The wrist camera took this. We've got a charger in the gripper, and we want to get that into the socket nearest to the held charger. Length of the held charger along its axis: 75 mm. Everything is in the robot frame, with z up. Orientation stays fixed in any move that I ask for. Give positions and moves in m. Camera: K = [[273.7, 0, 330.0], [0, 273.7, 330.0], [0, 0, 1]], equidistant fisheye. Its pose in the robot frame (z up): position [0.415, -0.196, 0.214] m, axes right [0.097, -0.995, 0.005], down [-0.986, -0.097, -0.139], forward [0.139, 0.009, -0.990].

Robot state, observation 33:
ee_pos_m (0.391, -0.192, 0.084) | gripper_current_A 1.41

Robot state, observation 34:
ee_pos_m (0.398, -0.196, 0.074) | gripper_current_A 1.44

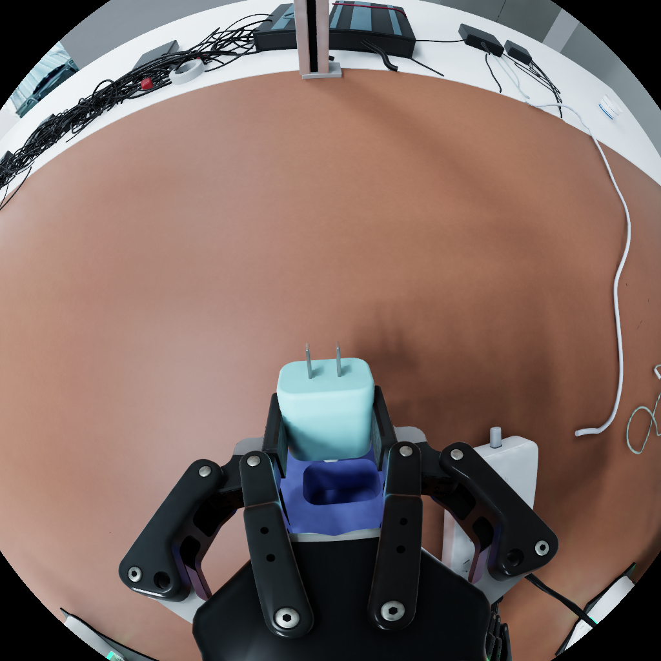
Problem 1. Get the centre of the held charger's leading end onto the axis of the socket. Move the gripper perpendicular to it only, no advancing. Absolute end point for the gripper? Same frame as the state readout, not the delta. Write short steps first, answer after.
Now at (0.398, -0.196, 0.074)
Move by (-0.004, -0.005, 0.008)
x: 0.398 - 0.004 = 0.394
y: -0.196 - 0.005 = -0.201
z: 0.074 + 0.008 = 0.082
So: (0.394, -0.201, 0.082)
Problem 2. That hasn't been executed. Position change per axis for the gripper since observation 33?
(0.007, -0.004, -0.010)
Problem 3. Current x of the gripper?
0.398 m
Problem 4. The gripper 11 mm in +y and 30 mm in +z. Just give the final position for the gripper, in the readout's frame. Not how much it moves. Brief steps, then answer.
Now at (0.398, -0.196, 0.074)
Move by (0.000, 0.011, 0.030)
x: 0.398 + 0.000 = 0.398
y: -0.196 + 0.011 = -0.185
z: 0.074 + 0.030 = 0.104
So: (0.398, -0.185, 0.104)
